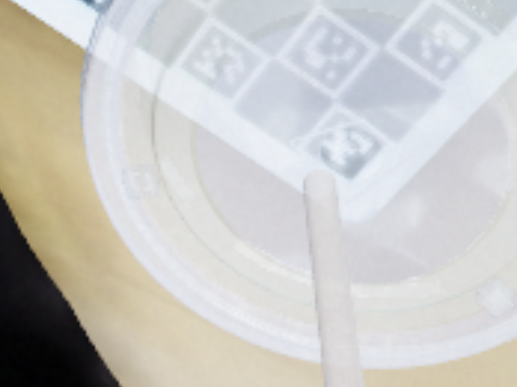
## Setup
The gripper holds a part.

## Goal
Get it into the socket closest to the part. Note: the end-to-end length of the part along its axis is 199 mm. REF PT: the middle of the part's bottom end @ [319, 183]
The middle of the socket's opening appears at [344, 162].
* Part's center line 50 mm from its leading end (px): [339, 345]
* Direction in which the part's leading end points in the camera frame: [0.03, -0.66, 0.75]
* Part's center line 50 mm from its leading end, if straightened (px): [270, 372]
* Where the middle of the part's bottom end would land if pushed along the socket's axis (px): [324, 162]
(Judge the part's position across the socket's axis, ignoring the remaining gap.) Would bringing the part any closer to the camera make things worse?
No
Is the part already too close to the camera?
No
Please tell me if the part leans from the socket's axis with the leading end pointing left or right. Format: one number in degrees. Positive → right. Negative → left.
-11
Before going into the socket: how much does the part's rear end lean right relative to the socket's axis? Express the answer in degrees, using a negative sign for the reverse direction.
11
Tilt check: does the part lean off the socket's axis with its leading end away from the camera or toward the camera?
Away
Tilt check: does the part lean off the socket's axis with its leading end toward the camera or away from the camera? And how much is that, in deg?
Away, 9°
